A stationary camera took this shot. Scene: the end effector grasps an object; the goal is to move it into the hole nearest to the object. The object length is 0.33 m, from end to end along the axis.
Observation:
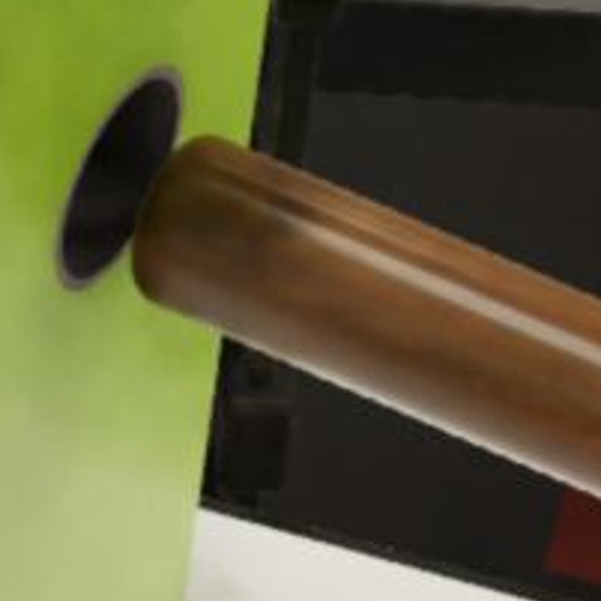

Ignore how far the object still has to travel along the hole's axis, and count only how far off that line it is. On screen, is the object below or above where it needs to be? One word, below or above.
below
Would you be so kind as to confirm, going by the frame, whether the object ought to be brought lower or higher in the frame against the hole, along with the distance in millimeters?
Higher, 0.8 mm
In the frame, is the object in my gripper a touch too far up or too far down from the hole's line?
down
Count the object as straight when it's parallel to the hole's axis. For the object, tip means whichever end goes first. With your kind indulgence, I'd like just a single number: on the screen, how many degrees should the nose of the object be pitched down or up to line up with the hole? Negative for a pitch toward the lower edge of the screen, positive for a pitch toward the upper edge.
+2°
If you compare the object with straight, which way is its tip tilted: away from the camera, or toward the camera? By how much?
Away from the camera, 3 degrees
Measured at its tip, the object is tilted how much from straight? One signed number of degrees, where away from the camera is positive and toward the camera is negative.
+3°
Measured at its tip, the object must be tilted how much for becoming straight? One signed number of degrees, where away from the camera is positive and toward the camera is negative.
-3°
